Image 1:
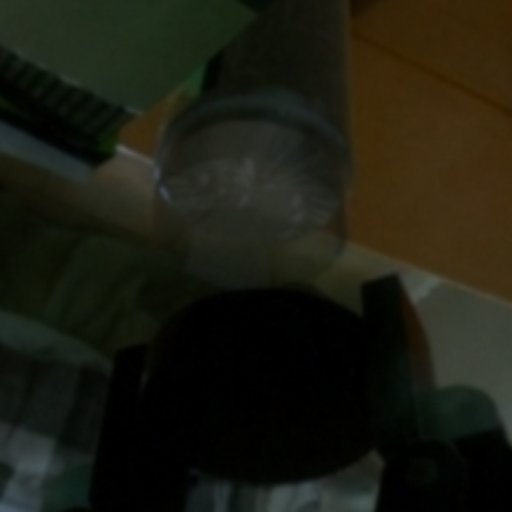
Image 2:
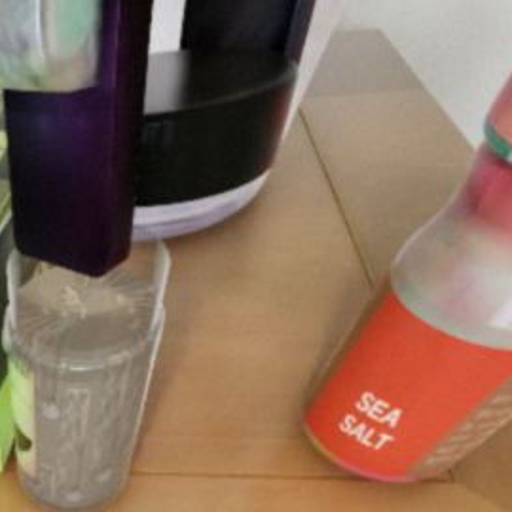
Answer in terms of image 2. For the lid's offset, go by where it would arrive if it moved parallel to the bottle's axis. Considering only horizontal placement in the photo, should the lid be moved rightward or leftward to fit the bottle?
It should be moved leftward.
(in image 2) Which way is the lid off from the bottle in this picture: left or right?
right
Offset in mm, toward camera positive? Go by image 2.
7 mm
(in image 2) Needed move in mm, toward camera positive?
-7 mm
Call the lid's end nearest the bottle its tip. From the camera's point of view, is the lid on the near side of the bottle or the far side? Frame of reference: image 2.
The near side.
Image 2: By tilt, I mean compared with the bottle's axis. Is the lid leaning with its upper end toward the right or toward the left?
Its upper end is leaning toward the left.
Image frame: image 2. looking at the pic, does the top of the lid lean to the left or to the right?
left
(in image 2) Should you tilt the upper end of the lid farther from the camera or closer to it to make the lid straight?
closer
